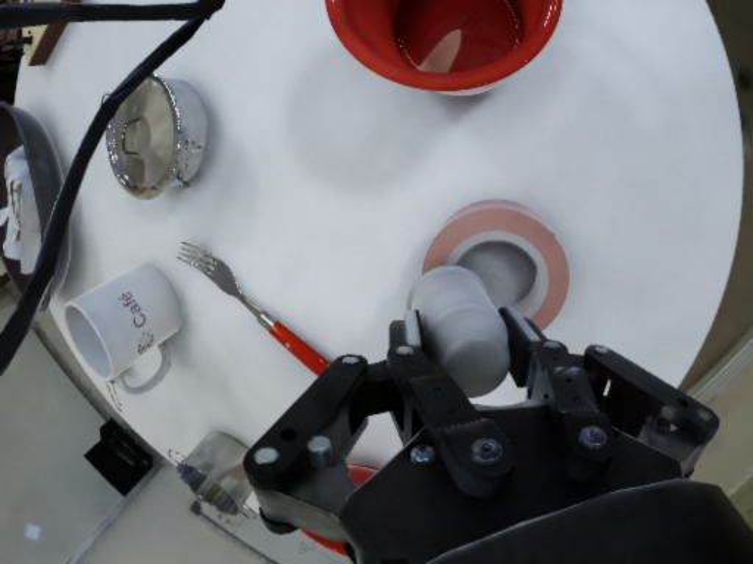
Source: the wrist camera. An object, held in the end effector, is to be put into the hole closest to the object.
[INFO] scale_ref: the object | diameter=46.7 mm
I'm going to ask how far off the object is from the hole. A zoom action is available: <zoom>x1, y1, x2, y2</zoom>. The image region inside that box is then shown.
<zoom>330, 170, 610, 450</zoom>
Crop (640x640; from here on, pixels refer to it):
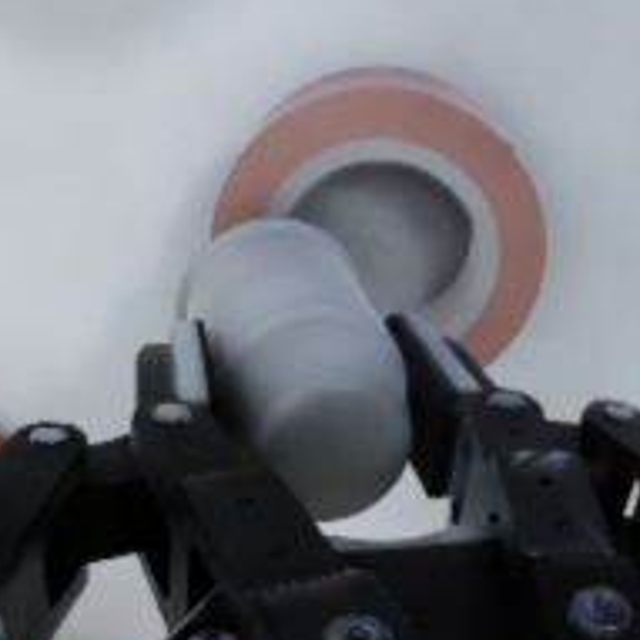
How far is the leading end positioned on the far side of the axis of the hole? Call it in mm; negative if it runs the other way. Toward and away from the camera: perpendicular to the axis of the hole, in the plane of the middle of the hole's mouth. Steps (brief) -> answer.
Leading end at (270, 308), hole at (378, 258)
Gap along the axis ≈ 8.8 mm
Pushed straight in, it lands at (274, 292)
Its miss has a component of 48.8 px to the far side
Scale that way ≈ 3.69 px/mm
Offset = 48.8 / 3.69 = 13.2 mm
Final answer: +13.2
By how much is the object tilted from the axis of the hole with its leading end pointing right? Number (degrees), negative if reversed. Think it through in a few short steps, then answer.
Leading end at (270, 308)
50 mm back along its center line: (310, 400)
If it were straight, that would be at (237, 424)
The difference has a component of 67.7 px right
At about 5.22 px/mm, that's 67.7 / 5.22 = 13.0 mm
Its rear end leans asin(13.0 / 50) = 15° that way, so its leading end points left
Final answer: -15
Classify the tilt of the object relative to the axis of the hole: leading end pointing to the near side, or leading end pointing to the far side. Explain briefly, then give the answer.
Leading end at (270, 308)
50 mm back along its center line: (310, 400)
If it were straight, that would be at (237, 424)
The difference has a component of 28.5 px to the near side
At about 4.36 px/mm, that's 28.5 / 4.36 = 6.5 mm
Its rear end leans asin(6.5 / 50) = 7° that way, so its leading end points to the far side
Final answer: far side
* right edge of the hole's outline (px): (476, 273)
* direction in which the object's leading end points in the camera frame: [0.03, -0.29, 0.96]
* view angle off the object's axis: 22°
